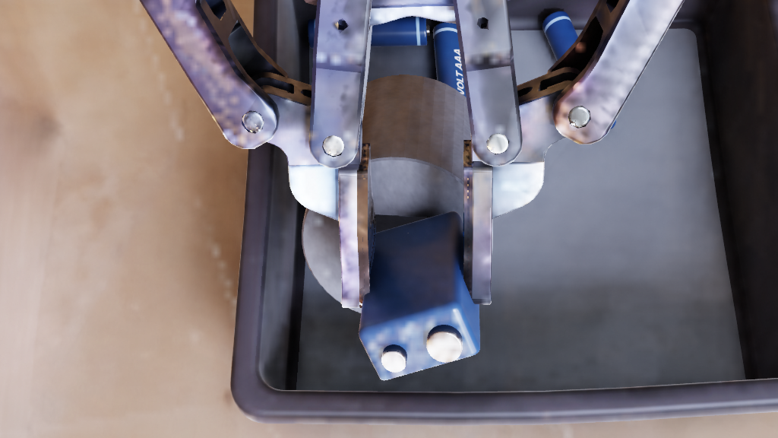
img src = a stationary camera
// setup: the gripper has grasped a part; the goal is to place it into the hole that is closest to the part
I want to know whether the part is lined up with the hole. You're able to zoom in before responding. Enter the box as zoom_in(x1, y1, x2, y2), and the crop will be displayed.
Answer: zoom_in(280, 148, 570, 438)
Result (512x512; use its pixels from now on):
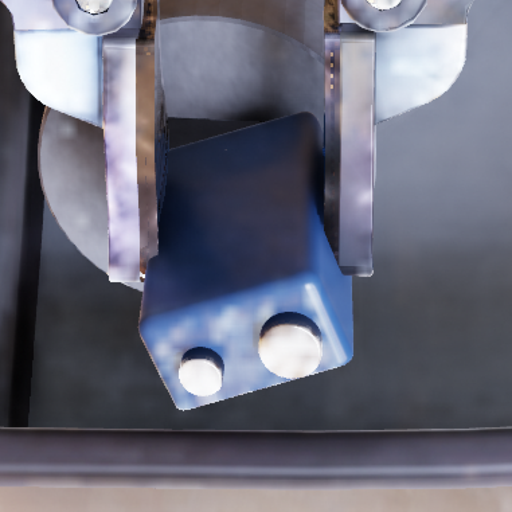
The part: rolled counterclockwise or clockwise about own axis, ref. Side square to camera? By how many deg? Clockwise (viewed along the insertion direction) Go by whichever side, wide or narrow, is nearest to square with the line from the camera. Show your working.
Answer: Across its leading end, its midline runs from [178, 191] to [333, 147]
Square to the camera, that would run from [174, 165] to [337, 173]
So it's rolled about 21° counterclockwise
Final answer: 21 deg counterclockwise
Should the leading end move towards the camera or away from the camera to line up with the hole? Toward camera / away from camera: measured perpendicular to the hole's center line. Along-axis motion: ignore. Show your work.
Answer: Leading end at [255, 169], hole at [205, 167]
Gap along the axis ≈ 4.5 mm
Pushed straight in, it lands at [256, 153]
Its miss has a component of 18.3 px towards the camera
Scale that way ≈ 5.58 px/mm
Offset = 18.3 / 5.58 = 3.3 mm
Final answer: away
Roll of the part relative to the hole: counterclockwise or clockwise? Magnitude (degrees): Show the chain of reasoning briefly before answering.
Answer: Across its leading end, its midline runs from [178, 191] to [333, 147]
Matched to the hole, that would run from [173, 167] to [337, 171]
So it's rolled about 20° counterclockwise
Final answer: 20 deg counterclockwise
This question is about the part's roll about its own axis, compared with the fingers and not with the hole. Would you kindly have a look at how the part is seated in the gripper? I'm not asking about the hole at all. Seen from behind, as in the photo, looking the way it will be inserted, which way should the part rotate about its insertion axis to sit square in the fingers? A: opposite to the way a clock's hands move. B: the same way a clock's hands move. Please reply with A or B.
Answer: B
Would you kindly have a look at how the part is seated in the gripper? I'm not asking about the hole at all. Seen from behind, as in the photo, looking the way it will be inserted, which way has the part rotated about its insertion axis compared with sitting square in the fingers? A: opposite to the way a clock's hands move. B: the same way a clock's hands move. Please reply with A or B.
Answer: A
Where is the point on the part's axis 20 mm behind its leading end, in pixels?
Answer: [252, 241]
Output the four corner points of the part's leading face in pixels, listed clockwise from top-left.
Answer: [160, 147], [316, 102], [350, 191], [197, 234]
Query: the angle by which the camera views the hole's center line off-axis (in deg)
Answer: 32
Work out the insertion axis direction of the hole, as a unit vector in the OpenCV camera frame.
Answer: [0.06, -0.51, 0.86]
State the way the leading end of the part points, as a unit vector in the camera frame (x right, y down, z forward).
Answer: [0.05, -0.50, 0.86]
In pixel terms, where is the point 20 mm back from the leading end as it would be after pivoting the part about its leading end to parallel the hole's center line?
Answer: [250, 242]
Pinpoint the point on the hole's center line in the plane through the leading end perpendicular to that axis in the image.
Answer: [204, 183]
